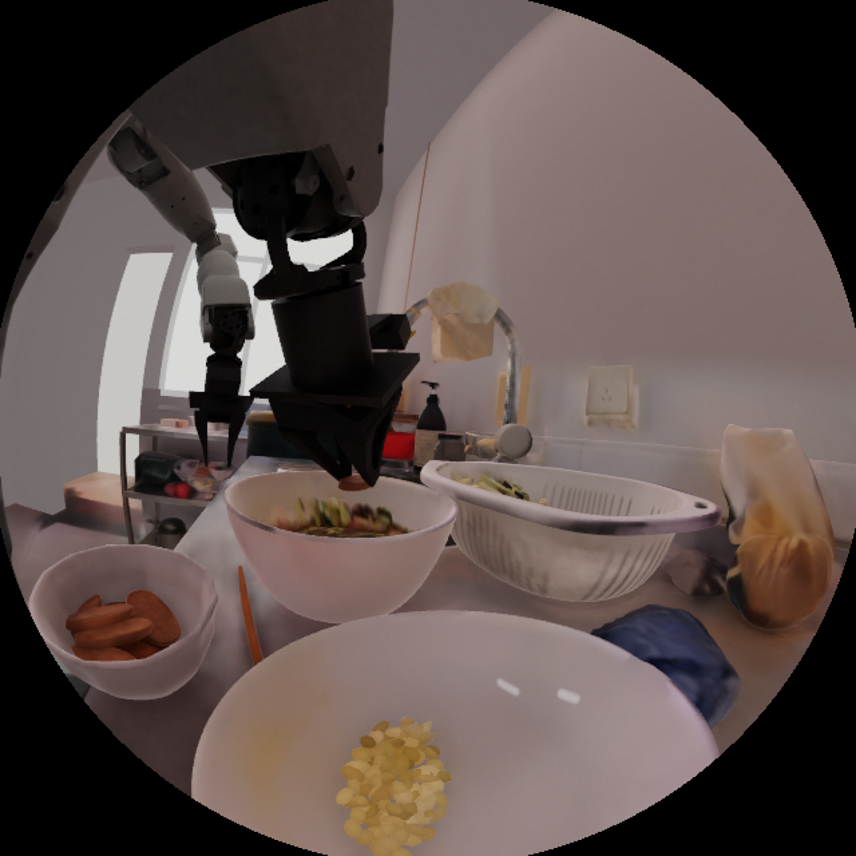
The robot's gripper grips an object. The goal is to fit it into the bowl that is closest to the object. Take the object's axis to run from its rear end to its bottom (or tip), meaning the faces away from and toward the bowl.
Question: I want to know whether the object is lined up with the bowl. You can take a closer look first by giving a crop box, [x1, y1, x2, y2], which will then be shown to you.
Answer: [80, 310, 560, 790]
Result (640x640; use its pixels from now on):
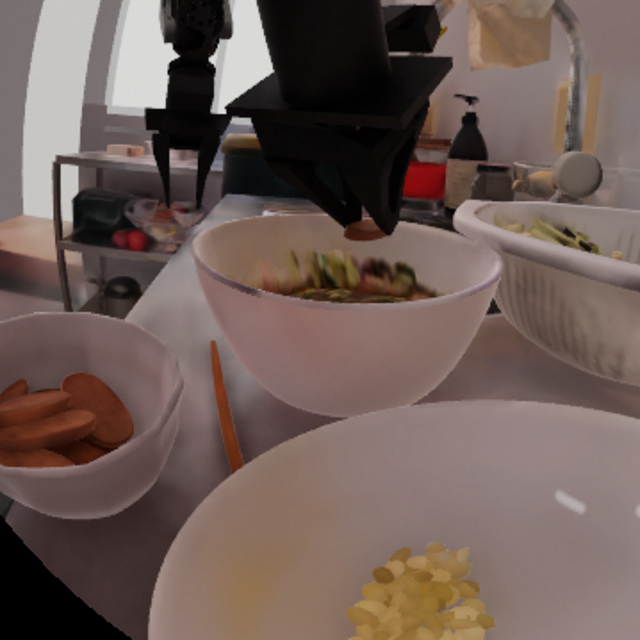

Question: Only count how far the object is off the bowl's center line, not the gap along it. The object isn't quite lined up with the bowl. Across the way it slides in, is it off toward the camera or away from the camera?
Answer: away

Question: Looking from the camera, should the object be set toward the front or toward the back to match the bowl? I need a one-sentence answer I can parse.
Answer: It should be set toward the front.

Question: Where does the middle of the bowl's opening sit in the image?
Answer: (347, 245)

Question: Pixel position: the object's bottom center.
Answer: (370, 233)

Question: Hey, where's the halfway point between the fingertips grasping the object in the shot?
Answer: (373, 227)

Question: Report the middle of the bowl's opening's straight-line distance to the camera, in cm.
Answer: 23.6 cm

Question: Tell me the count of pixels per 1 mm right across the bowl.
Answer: 1.7

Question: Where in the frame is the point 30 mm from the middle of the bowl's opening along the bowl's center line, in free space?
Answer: (350, 193)

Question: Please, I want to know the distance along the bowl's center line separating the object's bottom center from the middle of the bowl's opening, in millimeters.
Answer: 3.1

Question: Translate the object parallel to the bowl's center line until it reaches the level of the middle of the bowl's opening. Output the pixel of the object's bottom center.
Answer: (369, 238)

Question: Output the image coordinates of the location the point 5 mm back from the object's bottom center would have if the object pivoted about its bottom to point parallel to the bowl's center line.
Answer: (370, 225)
